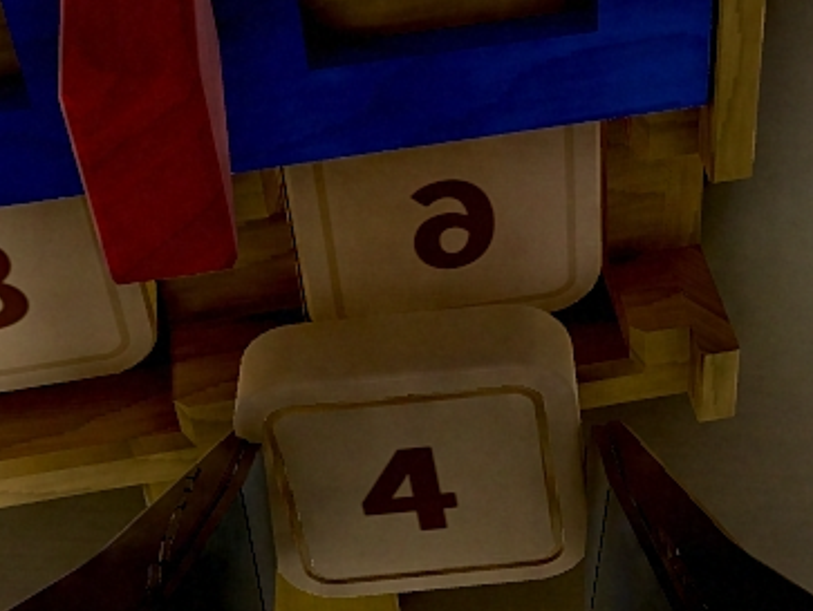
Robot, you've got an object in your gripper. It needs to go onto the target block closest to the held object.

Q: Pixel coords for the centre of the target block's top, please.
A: (451, 223)

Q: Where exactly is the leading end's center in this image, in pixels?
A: (420, 424)

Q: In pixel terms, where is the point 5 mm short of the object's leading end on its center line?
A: (420, 467)

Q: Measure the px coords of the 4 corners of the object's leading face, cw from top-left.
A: (228, 326), (566, 293), (591, 512), (292, 540)

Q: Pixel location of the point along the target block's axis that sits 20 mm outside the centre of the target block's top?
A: (488, 384)

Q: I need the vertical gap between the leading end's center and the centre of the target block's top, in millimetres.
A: 14.6

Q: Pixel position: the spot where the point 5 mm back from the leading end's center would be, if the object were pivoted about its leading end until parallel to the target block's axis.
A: (429, 468)

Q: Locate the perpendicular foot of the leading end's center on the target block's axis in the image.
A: (477, 338)

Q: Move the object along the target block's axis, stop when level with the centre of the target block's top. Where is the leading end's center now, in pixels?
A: (399, 309)

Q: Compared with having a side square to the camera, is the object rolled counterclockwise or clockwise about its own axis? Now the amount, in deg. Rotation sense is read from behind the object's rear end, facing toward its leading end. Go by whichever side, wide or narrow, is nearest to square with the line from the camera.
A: 8.7° counterclockwise

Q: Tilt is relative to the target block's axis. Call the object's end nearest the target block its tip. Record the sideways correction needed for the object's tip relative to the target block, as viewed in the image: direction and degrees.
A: Left, 8.5°

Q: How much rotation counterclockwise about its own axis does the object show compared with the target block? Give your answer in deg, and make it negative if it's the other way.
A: 3.3

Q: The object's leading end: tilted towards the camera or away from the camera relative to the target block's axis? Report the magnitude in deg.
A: 2.7° away

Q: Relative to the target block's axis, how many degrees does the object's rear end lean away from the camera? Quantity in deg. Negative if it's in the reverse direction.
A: -2.7

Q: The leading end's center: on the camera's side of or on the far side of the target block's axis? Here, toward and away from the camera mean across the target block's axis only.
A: far side

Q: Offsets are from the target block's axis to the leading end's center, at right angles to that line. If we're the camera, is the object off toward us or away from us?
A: away from us
